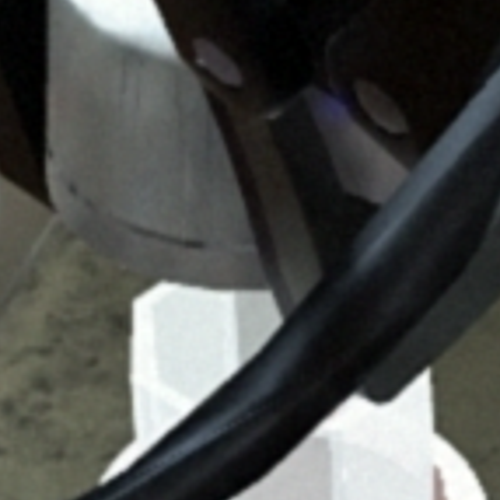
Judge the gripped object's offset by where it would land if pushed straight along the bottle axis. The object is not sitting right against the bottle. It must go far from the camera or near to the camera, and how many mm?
Near to the camera, by 9.2 mm.
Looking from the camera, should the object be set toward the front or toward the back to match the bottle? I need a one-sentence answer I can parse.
It should be set toward the front.
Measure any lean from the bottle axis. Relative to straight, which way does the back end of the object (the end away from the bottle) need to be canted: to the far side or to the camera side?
Camera side
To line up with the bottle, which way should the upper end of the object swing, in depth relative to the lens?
Toward the lens
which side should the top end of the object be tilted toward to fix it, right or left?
left
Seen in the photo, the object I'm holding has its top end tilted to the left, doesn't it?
No
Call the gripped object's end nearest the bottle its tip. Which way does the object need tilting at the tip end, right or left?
Right
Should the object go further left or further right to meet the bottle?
right
